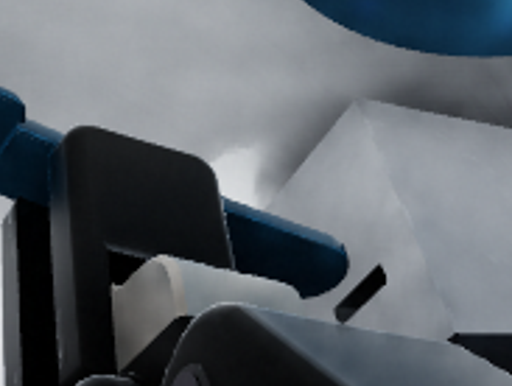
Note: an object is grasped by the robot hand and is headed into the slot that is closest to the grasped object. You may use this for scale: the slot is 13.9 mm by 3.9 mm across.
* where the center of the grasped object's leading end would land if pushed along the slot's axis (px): x=389, y=281
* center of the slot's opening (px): x=359, y=295
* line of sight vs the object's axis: 56.1 degrees
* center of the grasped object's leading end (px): x=339, y=277
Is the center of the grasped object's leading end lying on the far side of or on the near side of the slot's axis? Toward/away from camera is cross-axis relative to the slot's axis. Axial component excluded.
near side
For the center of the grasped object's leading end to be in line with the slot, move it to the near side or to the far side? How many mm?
far side, 6.9 mm
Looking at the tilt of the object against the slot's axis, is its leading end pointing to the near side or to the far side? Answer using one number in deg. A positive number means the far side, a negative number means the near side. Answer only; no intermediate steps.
-2.8
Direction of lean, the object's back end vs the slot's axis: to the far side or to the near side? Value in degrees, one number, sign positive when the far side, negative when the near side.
2.8
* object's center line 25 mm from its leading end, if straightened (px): x=194, y=262
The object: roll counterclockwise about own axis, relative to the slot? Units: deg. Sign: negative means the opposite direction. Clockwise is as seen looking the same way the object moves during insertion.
2.4
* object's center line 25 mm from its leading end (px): x=197, y=229
